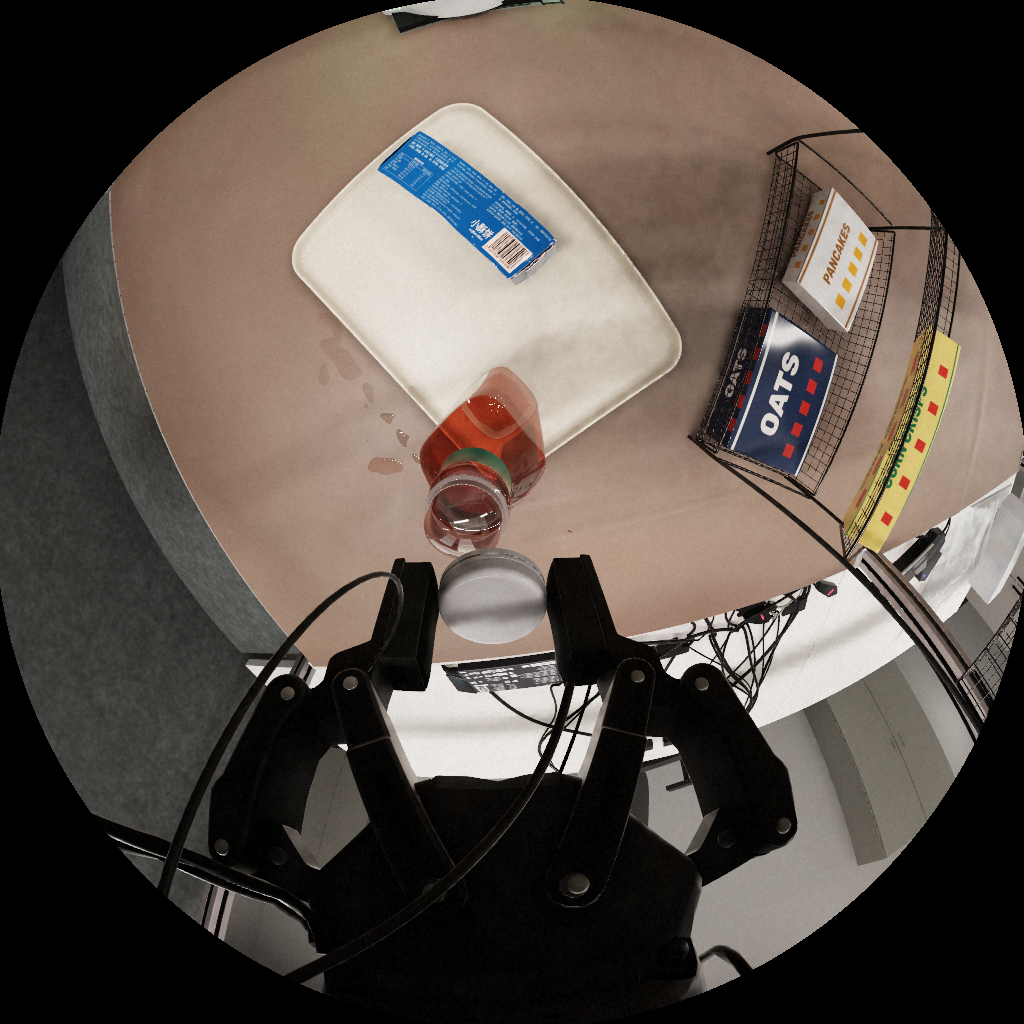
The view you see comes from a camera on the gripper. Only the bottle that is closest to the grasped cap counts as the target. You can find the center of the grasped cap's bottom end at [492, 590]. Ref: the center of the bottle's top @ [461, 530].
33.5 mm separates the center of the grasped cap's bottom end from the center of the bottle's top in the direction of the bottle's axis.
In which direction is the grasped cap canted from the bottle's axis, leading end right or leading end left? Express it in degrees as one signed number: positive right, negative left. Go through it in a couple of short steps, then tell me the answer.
Leading end at [492, 590]
10 mm back along its center line: [492, 608]
If it were straight, that would be at [490, 609]
The difference has a component of 2.5 px right
At about 2.79 px/mm, that's 2.5 / 2.79 = 0.9 mm
Its tail end leans asin(0.9 / 10) = 5° that way, so its leading end points left
So: -5
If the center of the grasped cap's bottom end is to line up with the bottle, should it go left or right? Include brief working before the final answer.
Leading end at [492, 590], bottle at [461, 530]
Gap along the axis ≈ 33.5 mm
Pushed straight on, it lands at [498, 539]
Its miss has a component of 38.0 px right
Scale that way ≈ 2.21 px/mm
Offset = 38.0 / 2.21 = 17.2 mm
So: left
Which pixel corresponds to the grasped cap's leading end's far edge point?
[484, 624]
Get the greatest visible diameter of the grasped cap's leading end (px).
105
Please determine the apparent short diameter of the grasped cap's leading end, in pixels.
77
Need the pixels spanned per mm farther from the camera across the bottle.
1.8
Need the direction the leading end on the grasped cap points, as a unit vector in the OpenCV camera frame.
[-0.06, -0.50, 0.86]
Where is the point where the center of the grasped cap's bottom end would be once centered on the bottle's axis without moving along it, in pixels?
[448, 579]
